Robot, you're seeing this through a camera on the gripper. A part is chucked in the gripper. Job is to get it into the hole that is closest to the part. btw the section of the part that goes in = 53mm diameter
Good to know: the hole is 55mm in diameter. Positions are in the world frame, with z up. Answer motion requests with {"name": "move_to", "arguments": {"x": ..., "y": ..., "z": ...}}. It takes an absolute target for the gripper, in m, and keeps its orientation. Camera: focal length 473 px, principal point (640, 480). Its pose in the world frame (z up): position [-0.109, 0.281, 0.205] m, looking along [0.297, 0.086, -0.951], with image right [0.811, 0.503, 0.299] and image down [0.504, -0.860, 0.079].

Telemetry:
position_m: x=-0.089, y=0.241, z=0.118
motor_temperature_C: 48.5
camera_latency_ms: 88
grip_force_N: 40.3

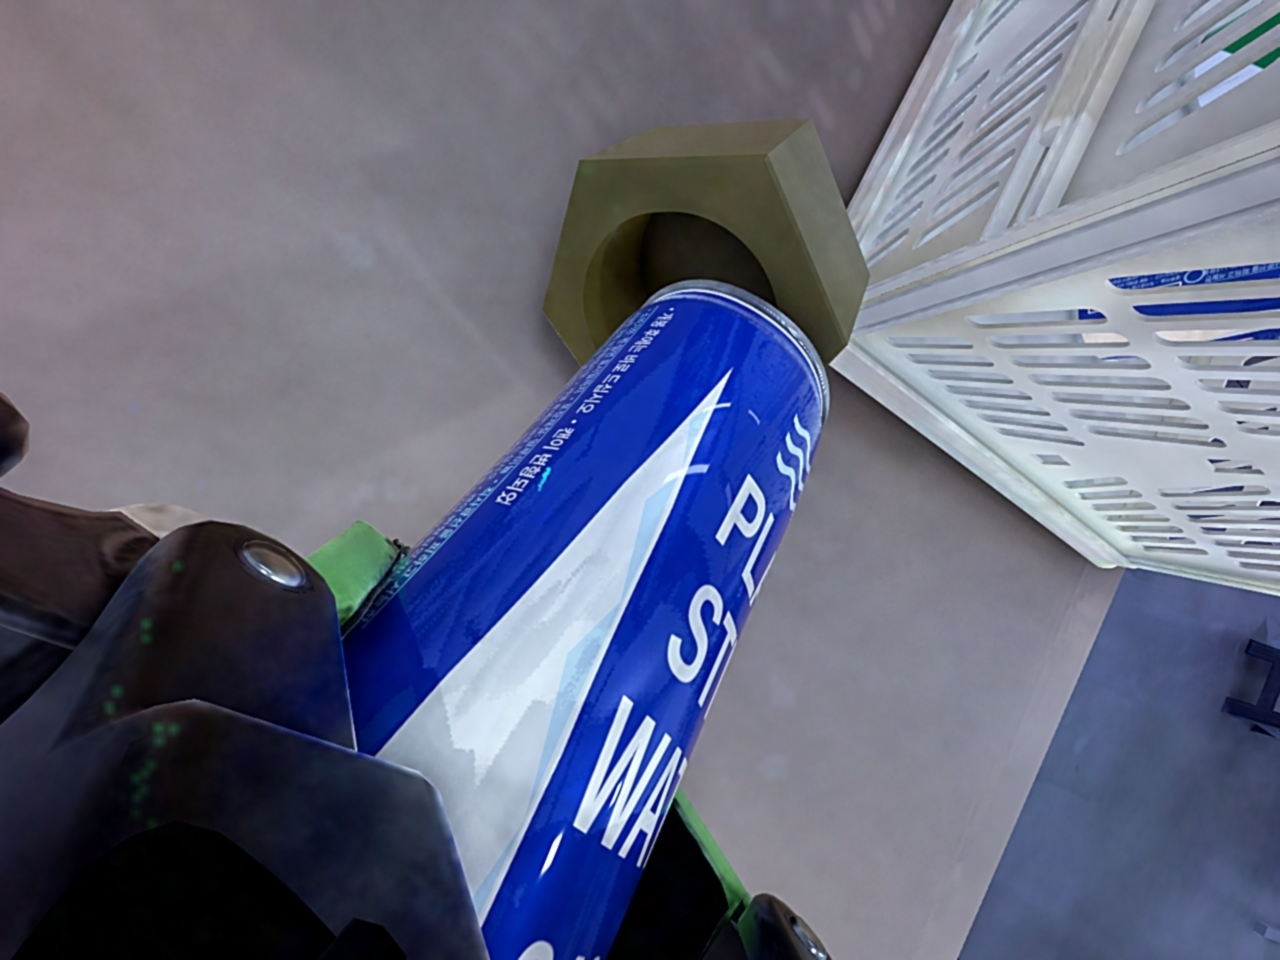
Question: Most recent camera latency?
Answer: 88 ms
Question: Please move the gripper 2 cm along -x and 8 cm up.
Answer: {"name": "move_to", "arguments": {"x": -0.109, "y": 0.241, "z": 0.198}}
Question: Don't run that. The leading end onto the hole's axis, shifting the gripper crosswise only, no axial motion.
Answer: {"name": "move_to", "arguments": {"x": -0.106, "y": 0.240, "z": 0.110}}
